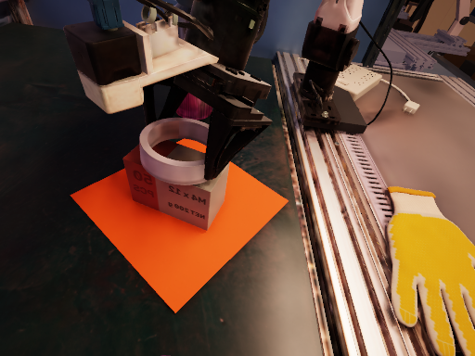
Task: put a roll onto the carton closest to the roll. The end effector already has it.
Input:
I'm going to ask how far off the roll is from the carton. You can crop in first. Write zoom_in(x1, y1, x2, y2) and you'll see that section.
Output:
zoom_in(80, 50, 290, 260)
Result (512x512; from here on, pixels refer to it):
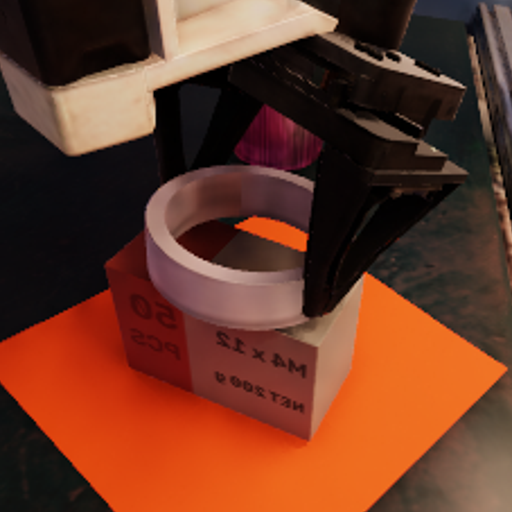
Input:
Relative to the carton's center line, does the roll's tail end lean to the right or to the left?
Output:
Right
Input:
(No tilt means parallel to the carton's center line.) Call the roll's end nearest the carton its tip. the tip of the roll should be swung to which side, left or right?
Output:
right
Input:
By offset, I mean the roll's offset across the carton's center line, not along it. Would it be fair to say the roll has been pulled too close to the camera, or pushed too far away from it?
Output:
pulled
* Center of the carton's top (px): [238, 268]
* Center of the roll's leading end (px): [251, 262]
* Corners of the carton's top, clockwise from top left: [102, 264], [172, 202], [366, 272], [318, 347]
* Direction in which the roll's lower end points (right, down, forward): [-0.19, 0.73, 0.65]
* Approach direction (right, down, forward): [-0.13, 0.70, 0.70]
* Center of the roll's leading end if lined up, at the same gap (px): [238, 258]
